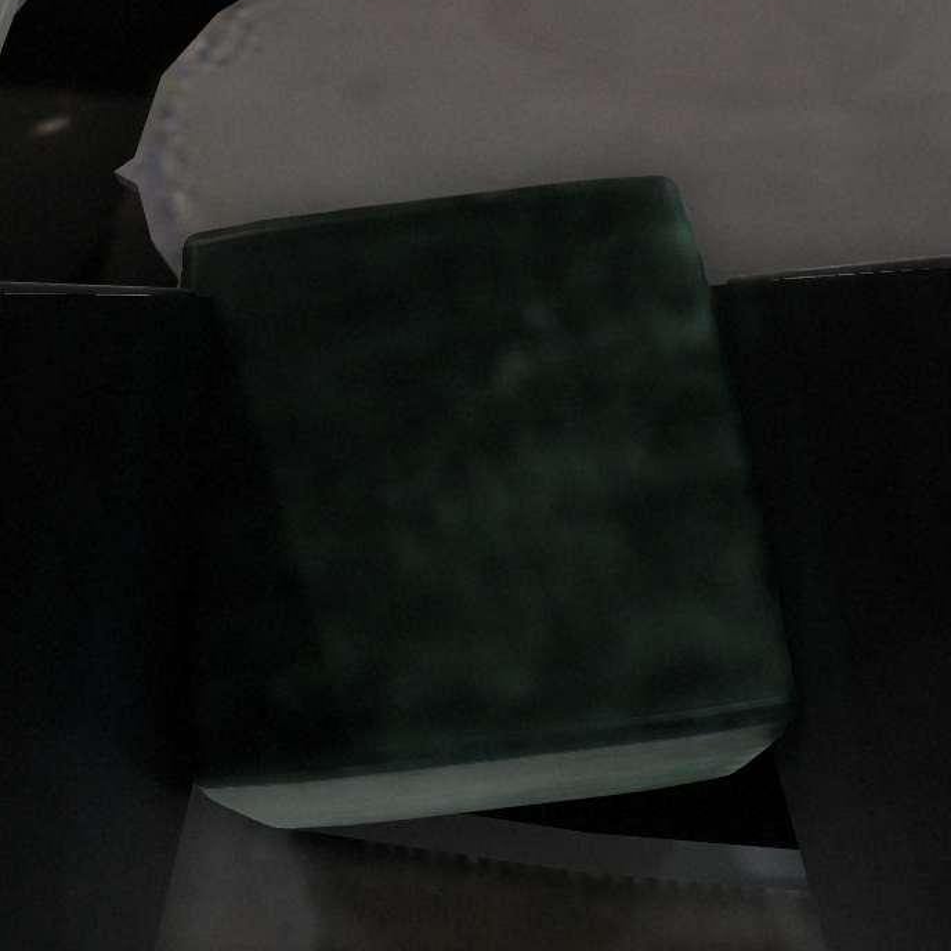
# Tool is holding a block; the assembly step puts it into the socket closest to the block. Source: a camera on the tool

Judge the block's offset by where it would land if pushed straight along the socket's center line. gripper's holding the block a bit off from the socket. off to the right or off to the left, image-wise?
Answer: to the left

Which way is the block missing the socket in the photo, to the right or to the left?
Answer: It's missing it to the left.

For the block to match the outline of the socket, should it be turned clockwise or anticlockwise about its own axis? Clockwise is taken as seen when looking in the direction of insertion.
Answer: clockwise

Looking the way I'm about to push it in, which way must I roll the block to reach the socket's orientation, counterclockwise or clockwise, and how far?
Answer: Clockwise, 11°.

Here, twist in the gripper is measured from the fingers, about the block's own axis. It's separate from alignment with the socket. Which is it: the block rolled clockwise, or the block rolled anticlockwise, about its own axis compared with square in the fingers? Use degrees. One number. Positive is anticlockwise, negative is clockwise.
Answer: 6

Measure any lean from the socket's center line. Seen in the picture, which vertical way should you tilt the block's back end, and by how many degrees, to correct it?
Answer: Up, 2°

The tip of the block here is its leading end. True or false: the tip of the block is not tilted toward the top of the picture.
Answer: False

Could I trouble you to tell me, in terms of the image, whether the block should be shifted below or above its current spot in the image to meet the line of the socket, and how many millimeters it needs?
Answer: Below, 1.0 mm

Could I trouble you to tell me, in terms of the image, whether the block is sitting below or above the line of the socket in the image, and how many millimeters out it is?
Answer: Above, 1.0 mm
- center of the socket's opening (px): [583, 586]
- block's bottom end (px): [473, 571]
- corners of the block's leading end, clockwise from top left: [253, 394], [642, 347], [735, 782], [272, 836]
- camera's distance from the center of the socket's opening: 10.1 cm
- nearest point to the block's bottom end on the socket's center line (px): [584, 583]
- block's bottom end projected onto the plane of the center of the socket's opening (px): [473, 574]
